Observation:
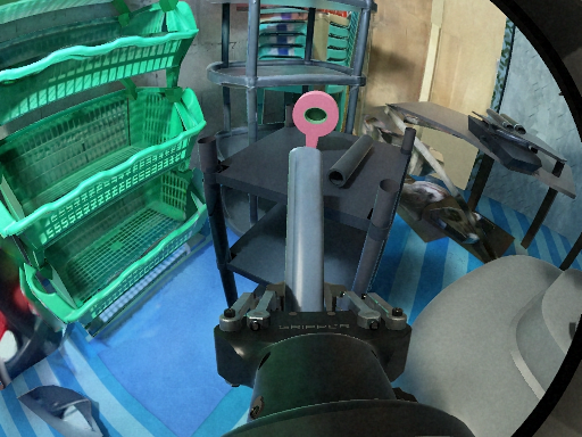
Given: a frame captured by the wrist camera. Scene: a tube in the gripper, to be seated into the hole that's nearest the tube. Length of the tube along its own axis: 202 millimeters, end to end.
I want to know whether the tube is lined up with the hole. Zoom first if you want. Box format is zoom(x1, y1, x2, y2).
zoom(190, 60, 410, 280)
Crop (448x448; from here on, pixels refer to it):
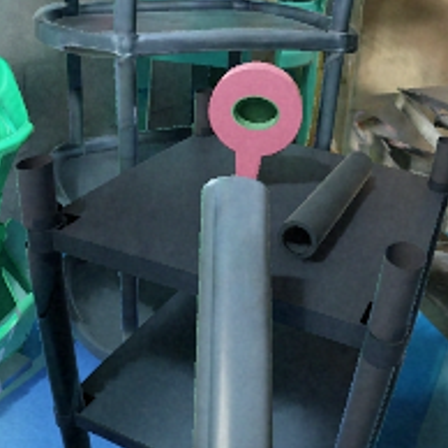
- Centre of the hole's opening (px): [255, 113]
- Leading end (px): [235, 190]
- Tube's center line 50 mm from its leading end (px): [234, 277]
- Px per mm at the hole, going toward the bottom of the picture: 1.2
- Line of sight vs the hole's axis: 15 degrees
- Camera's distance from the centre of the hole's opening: 44.6 cm
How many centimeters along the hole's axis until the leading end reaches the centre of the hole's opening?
Unclear when looking along the axis: roughly 15.70 to 20.20 cm. A look from the side would settle it.
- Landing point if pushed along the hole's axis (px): [256, 109]
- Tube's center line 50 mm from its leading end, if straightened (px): [223, 235]
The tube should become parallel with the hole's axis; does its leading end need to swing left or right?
Right
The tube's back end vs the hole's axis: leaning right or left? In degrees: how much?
Right, 5 degrees
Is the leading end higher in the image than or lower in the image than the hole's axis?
Higher
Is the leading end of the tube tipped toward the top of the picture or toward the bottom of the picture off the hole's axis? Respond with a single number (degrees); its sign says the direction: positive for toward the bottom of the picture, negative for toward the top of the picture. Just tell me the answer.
-29
